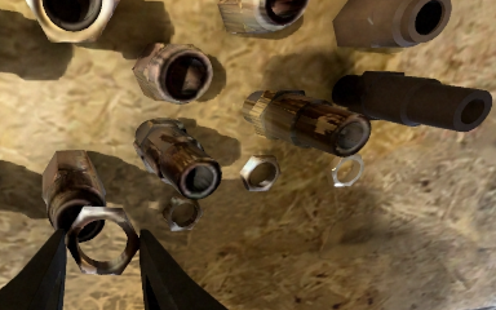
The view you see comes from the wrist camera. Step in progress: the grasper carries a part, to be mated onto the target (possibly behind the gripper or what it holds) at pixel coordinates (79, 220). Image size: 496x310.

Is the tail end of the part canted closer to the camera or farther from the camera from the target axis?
Closer
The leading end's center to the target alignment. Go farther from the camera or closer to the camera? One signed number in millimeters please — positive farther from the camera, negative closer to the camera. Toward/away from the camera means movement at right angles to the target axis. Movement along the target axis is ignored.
-5.6
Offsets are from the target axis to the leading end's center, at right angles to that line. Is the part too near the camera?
No
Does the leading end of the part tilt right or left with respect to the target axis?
Right
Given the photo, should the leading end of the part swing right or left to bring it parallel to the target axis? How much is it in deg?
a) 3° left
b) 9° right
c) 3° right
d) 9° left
d
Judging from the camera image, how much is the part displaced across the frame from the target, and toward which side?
7.1 mm toward the right
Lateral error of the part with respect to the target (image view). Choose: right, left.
Right
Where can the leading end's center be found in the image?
(102, 238)
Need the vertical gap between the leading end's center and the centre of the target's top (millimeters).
6.3 mm
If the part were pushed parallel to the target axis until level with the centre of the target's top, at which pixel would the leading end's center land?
(99, 227)
